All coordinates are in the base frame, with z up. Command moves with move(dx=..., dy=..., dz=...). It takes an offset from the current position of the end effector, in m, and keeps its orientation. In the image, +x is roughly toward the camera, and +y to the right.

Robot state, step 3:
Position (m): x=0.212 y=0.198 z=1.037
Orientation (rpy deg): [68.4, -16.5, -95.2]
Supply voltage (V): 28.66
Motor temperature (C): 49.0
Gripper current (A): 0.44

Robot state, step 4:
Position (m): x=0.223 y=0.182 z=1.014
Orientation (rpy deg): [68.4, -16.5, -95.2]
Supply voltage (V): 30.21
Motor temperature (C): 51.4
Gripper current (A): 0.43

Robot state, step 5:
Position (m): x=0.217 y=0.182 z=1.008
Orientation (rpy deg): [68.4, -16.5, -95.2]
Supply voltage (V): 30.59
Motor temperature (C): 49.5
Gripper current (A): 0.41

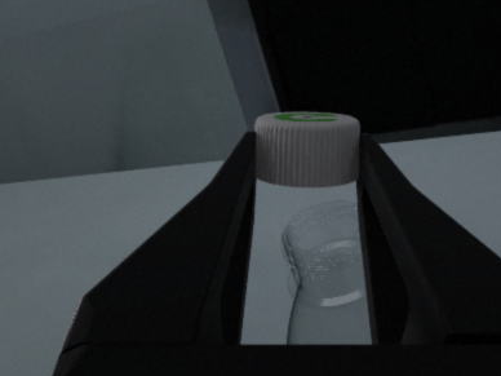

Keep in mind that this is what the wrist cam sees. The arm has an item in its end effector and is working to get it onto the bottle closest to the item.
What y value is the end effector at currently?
0.182 m

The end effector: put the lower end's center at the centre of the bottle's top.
move(dx=0.000, dy=0.001, dz=-0.018)
